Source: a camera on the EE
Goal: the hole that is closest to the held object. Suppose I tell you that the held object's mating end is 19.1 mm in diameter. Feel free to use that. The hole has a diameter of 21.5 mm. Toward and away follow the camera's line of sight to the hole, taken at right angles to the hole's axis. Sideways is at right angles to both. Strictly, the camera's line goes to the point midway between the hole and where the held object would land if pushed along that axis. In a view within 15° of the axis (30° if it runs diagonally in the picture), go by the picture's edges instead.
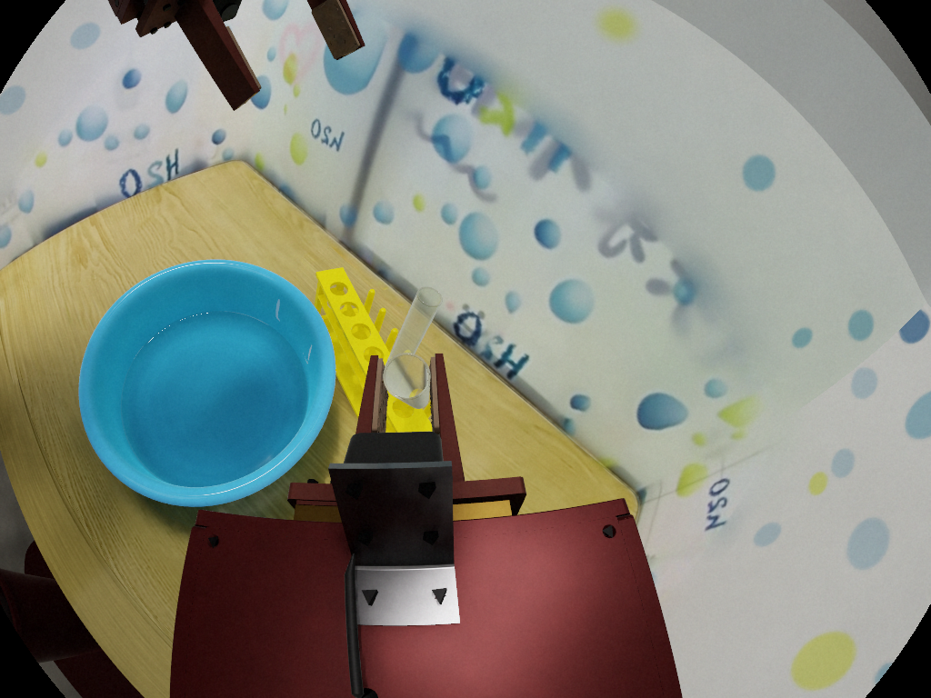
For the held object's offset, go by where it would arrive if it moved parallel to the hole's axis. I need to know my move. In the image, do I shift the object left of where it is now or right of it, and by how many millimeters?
Left of it, 7.8 mm
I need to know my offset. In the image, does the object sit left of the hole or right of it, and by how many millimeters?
Right of it, 7.8 mm
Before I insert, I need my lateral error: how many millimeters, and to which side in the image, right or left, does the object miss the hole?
7.8 mm, right
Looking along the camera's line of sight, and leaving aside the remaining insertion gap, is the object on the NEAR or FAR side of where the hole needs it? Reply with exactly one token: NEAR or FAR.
FAR
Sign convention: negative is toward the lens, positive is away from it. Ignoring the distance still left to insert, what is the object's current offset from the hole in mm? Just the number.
11.9
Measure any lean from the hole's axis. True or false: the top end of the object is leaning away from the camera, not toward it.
False
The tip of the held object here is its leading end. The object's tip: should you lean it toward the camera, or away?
toward
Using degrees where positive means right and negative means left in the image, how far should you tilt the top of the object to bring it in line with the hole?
3°
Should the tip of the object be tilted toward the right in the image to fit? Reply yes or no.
no
